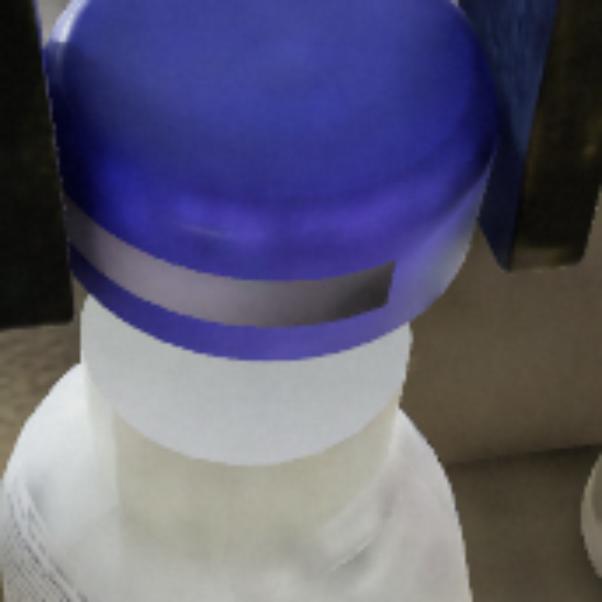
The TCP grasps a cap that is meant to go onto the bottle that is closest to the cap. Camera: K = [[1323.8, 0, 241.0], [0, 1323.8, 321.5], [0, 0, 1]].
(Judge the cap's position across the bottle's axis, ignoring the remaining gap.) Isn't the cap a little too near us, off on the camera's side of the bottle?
Yes
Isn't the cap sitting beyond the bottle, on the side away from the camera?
No
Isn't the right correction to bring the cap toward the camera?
No
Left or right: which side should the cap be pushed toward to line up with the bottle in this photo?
left
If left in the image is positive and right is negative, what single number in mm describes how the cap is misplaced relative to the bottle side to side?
-0.9 mm
